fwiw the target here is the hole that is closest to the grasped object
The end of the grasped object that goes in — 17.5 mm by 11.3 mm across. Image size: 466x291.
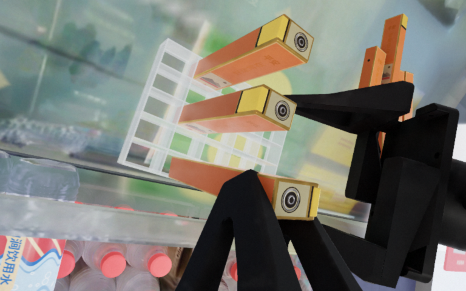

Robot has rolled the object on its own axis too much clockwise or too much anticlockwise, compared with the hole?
anticlockwise
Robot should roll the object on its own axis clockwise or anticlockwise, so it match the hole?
clockwise
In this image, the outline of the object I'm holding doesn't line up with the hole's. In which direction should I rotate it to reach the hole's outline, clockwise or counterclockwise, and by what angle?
Clockwise, 9°.
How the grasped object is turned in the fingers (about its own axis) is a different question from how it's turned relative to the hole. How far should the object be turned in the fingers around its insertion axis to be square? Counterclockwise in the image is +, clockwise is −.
-12°
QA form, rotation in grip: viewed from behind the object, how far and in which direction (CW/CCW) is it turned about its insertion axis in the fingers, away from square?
12° CCW
